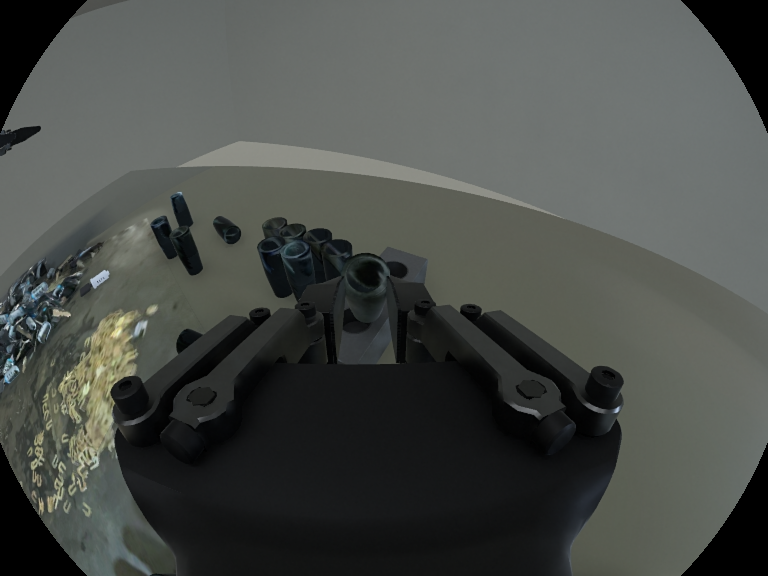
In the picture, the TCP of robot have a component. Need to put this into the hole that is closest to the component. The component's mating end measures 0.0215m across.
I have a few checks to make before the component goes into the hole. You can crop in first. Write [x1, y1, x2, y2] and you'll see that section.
[260, 180, 450, 370]
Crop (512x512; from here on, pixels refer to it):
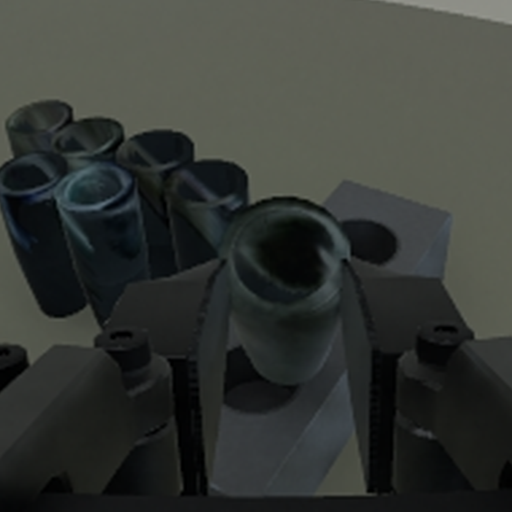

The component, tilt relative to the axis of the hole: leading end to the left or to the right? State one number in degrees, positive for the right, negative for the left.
1

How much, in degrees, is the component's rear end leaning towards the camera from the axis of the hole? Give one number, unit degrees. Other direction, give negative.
24

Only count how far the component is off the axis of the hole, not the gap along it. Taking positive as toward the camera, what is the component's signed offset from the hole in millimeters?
-2.3 mm

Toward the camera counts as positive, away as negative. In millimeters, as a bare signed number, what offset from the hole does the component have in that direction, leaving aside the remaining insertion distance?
-2.3
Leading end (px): [288, 347]
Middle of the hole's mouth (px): [255, 376]
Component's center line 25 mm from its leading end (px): [286, 309]
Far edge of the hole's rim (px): [253, 343]
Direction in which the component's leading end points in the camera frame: [-0.04, 0.39, 0.92]
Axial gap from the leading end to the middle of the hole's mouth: 7.2 mm
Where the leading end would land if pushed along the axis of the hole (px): [288, 367]
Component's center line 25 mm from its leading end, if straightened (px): [285, 269]
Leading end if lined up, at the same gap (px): [253, 356]
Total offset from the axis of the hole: 8.7 mm
